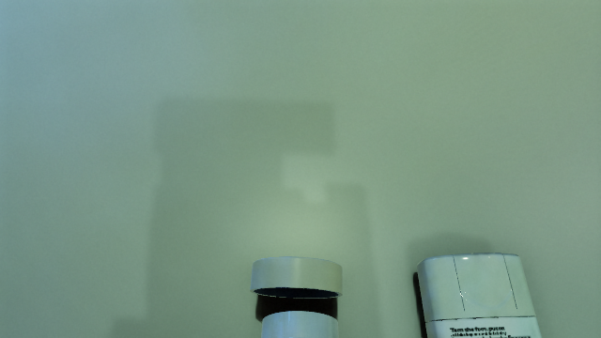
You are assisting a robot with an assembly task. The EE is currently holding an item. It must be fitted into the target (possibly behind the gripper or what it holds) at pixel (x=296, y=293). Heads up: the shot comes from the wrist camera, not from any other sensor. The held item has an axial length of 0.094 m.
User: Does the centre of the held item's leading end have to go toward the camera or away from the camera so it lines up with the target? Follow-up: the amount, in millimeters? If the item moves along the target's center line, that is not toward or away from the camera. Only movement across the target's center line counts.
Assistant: Unclear from this view: somewhere between 6.0 mm toward and 10.0 mm away. I'd look again from closer, or from another side.
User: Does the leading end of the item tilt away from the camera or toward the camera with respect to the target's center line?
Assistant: Away
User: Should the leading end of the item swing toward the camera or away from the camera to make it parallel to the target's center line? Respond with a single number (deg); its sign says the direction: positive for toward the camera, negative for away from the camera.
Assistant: 13
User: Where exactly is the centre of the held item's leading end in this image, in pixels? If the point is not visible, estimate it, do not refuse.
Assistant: [300, 322]
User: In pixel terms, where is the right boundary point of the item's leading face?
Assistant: [337, 324]
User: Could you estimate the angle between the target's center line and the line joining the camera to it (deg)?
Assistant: 84 deg
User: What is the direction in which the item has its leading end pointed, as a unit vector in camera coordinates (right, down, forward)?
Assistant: [0.02, -0.79, 0.61]
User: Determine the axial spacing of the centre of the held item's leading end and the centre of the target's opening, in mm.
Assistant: 11.7 mm
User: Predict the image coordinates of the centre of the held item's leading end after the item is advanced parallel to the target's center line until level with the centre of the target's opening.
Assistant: [301, 293]
